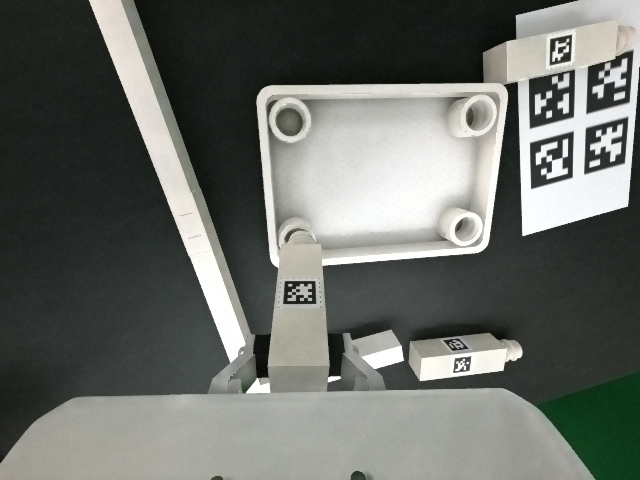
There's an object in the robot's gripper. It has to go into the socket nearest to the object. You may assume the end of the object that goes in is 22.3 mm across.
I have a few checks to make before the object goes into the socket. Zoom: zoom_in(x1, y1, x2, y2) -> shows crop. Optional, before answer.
zoom_in(210, 190, 350, 330)
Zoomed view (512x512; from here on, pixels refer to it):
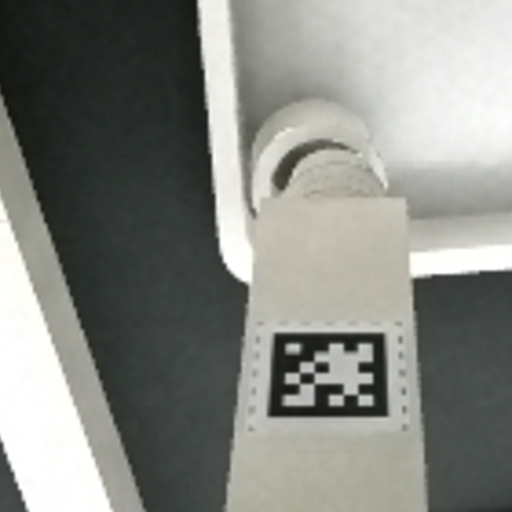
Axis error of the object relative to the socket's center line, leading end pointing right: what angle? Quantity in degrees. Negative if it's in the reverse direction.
9
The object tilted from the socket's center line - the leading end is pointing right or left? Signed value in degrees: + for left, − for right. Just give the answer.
-9
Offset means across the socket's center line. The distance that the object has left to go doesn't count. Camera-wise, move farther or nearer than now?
Farther
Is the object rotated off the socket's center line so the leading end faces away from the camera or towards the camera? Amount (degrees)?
towards, 18 degrees
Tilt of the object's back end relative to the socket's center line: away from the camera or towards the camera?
away
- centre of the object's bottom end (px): (334, 182)
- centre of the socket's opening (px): (321, 188)
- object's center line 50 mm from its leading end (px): (331, 331)
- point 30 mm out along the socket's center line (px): (330, 228)
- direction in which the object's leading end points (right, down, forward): [-0.04, -0.58, 0.81]
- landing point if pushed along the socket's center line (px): (331, 172)
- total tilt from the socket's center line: 20 degrees
